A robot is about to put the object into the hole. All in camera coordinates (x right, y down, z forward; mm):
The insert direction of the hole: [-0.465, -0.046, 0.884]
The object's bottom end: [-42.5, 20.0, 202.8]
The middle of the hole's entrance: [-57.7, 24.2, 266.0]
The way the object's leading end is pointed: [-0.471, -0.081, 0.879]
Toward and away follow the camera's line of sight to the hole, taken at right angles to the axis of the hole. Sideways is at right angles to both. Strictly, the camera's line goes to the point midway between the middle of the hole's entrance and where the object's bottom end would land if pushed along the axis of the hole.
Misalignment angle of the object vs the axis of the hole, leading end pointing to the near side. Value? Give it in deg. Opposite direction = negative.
1
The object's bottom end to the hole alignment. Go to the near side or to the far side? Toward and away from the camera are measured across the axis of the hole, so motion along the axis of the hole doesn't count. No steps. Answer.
far side
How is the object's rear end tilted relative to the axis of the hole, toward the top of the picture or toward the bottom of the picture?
down
